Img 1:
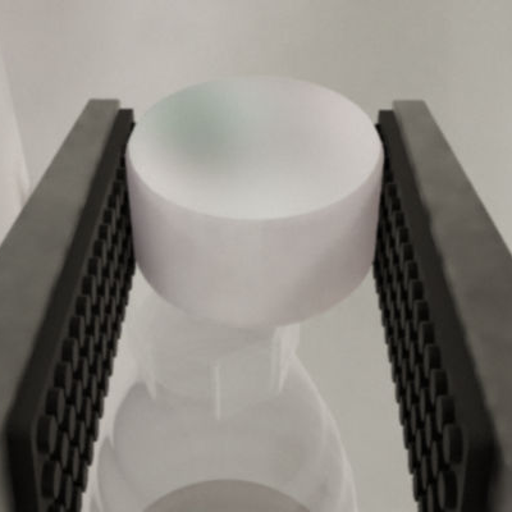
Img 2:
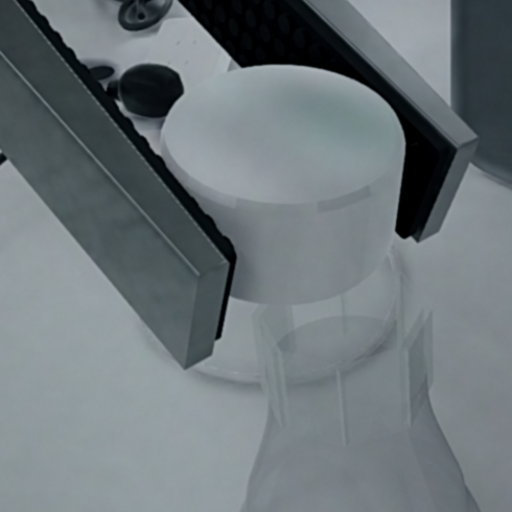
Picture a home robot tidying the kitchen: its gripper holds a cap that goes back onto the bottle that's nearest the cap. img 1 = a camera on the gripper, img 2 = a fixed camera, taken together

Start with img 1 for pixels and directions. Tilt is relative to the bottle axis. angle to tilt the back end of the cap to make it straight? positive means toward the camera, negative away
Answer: +10°
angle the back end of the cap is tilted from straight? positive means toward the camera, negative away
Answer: -10°
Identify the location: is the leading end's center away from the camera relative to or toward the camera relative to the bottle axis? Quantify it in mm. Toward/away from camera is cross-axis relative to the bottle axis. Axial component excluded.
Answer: toward, 5 mm
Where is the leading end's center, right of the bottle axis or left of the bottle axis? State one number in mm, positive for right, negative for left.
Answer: 6
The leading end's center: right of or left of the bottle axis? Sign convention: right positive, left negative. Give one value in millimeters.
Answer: 6
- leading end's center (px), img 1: (253, 250)
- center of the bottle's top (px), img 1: (210, 290)
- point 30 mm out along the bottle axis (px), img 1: (206, 154)
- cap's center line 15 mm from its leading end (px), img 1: (253, 162)
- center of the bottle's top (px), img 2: (340, 310)
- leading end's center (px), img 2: (279, 230)
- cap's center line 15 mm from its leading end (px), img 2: (282, 148)
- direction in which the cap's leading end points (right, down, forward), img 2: [-0.02, 0.76, 0.65]
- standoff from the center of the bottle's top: 16 mm
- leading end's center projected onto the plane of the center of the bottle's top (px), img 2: (289, 314)
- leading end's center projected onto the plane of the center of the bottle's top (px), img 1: (252, 316)
